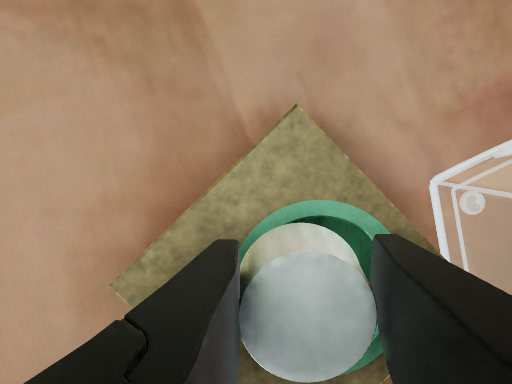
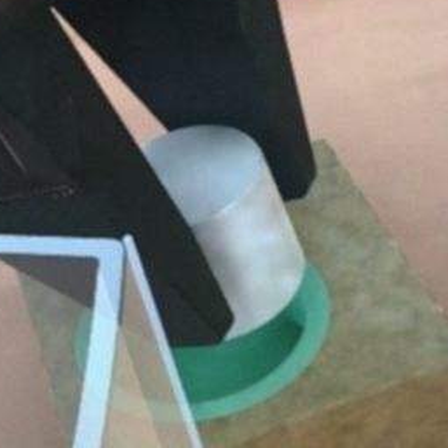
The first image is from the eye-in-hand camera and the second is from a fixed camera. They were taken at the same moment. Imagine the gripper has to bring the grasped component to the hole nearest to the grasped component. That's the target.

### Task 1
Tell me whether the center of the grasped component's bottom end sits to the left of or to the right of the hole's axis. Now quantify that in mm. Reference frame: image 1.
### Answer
left, 4 mm

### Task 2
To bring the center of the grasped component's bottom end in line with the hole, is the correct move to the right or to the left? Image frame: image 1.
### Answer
right

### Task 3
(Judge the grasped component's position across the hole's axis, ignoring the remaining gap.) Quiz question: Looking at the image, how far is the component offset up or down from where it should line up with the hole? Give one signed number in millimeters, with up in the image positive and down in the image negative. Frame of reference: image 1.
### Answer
+2 mm

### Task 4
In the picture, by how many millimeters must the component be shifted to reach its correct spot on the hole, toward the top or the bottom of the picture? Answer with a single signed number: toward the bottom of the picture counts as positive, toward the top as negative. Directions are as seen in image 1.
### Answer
+2 mm

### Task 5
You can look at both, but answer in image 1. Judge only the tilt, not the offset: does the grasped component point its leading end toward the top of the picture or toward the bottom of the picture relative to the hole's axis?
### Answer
up

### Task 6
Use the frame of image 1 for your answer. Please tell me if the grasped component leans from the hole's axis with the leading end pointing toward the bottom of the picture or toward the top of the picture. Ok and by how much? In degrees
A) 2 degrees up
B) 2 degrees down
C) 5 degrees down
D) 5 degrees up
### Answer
D
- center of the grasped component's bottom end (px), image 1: (299, 283)
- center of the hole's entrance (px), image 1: (319, 289)
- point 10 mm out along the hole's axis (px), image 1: (325, 302)
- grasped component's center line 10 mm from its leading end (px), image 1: (303, 301)
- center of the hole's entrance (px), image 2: (199, 321)
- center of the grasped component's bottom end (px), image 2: (220, 282)
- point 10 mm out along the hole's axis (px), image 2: (181, 266)
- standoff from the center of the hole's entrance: 4 mm
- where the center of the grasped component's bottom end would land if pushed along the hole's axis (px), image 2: (227, 303)
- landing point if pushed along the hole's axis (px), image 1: (298, 278)

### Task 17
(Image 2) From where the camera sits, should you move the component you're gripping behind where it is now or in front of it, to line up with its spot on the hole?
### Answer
In front
